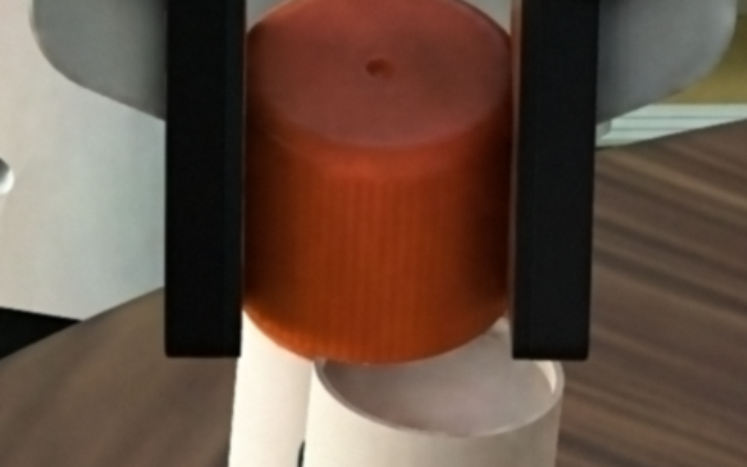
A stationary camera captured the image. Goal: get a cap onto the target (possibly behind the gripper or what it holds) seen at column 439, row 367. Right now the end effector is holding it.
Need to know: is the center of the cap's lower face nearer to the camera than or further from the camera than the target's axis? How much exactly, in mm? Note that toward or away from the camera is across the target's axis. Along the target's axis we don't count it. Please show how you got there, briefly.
Bottom at (372, 266), target at (439, 367)
Gap along the axis ≈ 10.2 mm
Pushed straight on, it lands at (363, 358)
Its miss has a component of 1.4 px further from the camera
Scale that way ≈ 5.48 px/mm
Offset = 1.4 / 5.48 = 0.3 mm
Answer: further, 0.3 mm
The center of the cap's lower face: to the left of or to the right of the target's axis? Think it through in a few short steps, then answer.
Bottom at (372, 266), target at (439, 367)
Gap along the axis ≈ 10.2 mm
Pushed straight on, it lands at (363, 358)
Its miss has a component of 76.2 px to the left
Scale that way ≈ 10.52 px/mm
Offset = 76.2 / 10.52 = 7.2 mm
Answer: left
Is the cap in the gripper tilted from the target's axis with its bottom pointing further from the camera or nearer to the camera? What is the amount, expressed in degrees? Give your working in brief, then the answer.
Bottom at (372, 266)
20 mm back along its center line: (378, 104)
If it were straight, that would be at (391, 81)
The difference has a component of 20.6 px nearer to the camera
At about 5.24 px/mm, that's 20.6 / 5.24 = 3.9 mm
Its tail end leans asin(3.9 / 20) = 11° that way, so its bottom points further from the camera
Answer: further, 11°
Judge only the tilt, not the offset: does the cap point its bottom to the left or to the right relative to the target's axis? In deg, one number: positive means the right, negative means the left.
+3
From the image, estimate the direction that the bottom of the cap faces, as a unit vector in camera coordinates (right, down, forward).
[-0.03, 0.74, 0.67]
